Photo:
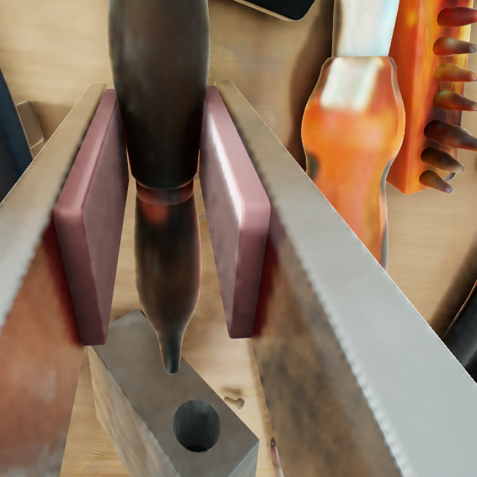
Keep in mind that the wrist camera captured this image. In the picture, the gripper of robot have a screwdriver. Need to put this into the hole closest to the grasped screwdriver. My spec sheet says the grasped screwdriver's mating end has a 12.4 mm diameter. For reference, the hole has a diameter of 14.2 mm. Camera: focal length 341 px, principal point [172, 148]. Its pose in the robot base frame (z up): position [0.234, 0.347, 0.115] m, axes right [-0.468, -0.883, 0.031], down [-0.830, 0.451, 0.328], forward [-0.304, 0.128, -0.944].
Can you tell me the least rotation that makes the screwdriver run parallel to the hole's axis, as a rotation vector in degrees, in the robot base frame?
[1, 2, -1]
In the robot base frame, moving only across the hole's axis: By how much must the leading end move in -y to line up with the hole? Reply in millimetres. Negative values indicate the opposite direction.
6.3
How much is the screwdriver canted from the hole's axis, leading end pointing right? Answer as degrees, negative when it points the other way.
1
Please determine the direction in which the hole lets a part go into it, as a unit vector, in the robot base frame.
[-0.89, 0.46, 0.00]
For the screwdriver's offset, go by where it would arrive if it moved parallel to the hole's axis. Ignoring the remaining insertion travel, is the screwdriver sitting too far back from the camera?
Yes.
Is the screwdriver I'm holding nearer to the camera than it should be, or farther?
It's farther than it should be.
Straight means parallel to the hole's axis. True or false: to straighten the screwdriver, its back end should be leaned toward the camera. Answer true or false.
false
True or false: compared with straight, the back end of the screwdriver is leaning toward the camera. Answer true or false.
true
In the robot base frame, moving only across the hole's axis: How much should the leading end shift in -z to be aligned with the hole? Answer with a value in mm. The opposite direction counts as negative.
-2.8
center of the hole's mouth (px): [196, 424]
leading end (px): [171, 368]
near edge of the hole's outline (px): [197, 452]
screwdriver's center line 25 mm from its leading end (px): [169, 301]
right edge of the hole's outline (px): [220, 424]
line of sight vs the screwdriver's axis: 36 deg
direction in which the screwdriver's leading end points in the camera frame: [0.02, 0.93, 0.36]
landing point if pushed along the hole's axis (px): [172, 415]
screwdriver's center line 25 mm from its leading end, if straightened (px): [170, 298]
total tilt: 2 deg
